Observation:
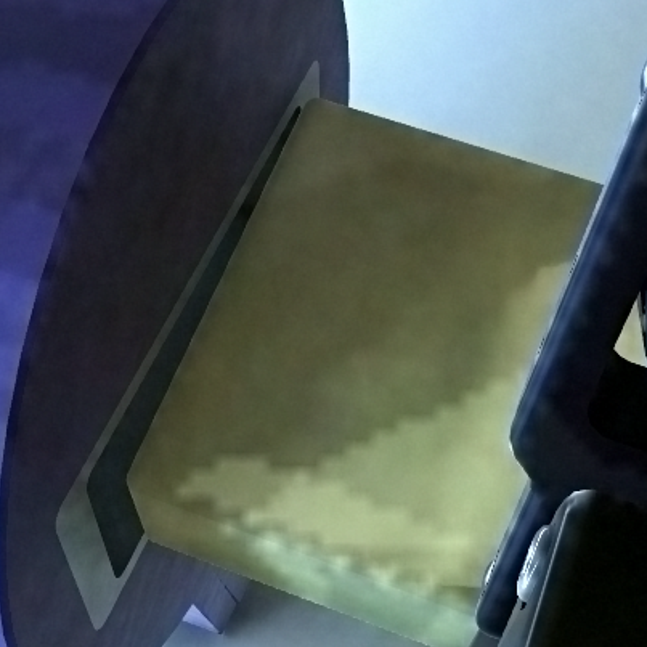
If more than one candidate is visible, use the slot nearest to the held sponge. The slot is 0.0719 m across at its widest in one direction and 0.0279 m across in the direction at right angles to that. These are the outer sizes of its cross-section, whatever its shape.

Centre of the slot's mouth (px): (211, 335)
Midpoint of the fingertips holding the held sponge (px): (601, 485)
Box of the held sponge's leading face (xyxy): [119, 89, 309, 540]
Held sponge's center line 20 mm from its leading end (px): (353, 356)
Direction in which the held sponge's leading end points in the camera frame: [-0.93, -0.33, 0.17]
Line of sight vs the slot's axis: 72°
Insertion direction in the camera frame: [-0.92, -0.31, 0.23]
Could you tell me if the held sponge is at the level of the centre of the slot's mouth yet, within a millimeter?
Yes
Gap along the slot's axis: 0.9 mm
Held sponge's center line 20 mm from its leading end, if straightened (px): (353, 352)
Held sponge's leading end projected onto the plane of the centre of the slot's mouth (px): (220, 311)
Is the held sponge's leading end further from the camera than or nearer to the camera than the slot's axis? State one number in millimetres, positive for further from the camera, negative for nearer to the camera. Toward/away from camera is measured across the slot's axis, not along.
0.7
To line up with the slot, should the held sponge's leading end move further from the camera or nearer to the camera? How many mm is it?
0.7 mm nearer
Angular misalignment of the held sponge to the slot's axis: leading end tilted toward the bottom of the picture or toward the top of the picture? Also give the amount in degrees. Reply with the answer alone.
2° up
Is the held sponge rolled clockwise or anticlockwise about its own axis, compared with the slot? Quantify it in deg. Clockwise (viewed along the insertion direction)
8° anticlockwise
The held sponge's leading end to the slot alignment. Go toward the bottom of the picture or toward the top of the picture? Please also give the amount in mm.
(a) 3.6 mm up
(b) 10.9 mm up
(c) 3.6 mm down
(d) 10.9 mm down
c
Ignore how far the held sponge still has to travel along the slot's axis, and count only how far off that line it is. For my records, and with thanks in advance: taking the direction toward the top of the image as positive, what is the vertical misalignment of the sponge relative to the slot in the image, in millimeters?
+3.6 mm
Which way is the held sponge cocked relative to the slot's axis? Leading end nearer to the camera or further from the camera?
Nearer
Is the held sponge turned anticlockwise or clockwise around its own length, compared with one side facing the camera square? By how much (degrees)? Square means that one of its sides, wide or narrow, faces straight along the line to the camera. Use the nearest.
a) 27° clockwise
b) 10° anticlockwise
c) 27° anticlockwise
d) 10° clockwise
a
